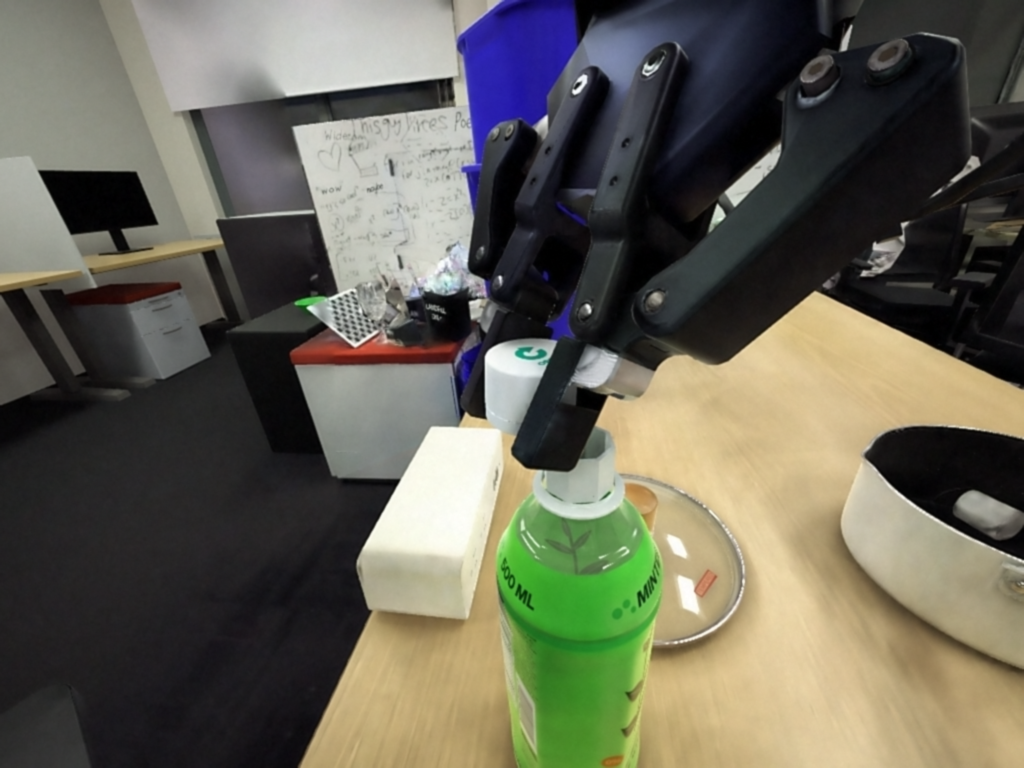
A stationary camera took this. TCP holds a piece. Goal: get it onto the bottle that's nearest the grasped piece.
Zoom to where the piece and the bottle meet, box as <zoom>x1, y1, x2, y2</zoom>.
<zoom>360, 240, 670, 550</zoom>
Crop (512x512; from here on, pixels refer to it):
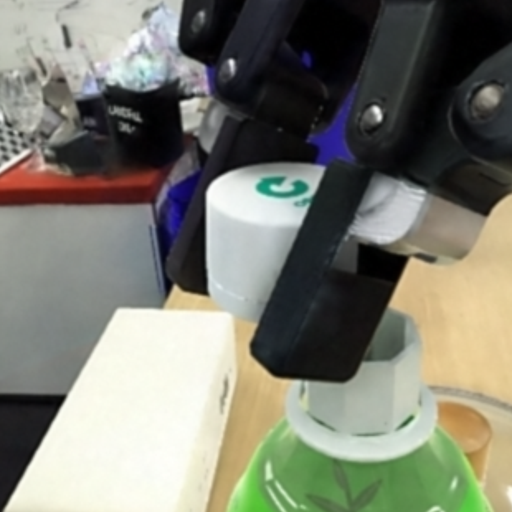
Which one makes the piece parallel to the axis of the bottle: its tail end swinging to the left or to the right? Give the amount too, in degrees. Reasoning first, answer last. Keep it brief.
Bottom at (283,285)
20 mm back along its center line: (285,191)
If it were straight, that would be at (279,191)
The difference has a component of 6.1 px to the right
At about 5.45 px/mm, that's 6.1 / 5.45 = 1.1 mm
Its tail end leans asin(1.1 / 20) = 3° that way, so its bottom points to the left
Answer: 3° left
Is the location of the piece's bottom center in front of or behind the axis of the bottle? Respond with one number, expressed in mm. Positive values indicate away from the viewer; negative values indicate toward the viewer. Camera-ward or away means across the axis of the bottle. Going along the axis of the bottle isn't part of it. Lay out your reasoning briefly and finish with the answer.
Bottom at (283,285), bottle at (360,331)
Gap along the axis ≈ 12.1 mm
Pushed straight on, it lands at (286,336)
Its miss has a component of 5.4 px toward the viewer
Scale that way ≈ 2.82 px/mm
Offset = 5.4 / 2.82 = 1.9 mm
Answer: -1.9
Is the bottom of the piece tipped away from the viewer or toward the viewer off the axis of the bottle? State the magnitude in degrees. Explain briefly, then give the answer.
If it were straight, the piece would be seen about 59° from end-on
It's seen about 59° from end-on
Its tail end leans 59 - 59 = 0°
Answer: 0°
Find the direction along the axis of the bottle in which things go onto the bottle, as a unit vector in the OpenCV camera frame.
[0.06, 0.89, 0.45]
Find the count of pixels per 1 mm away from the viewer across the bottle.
2.8
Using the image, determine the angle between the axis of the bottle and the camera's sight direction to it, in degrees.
55
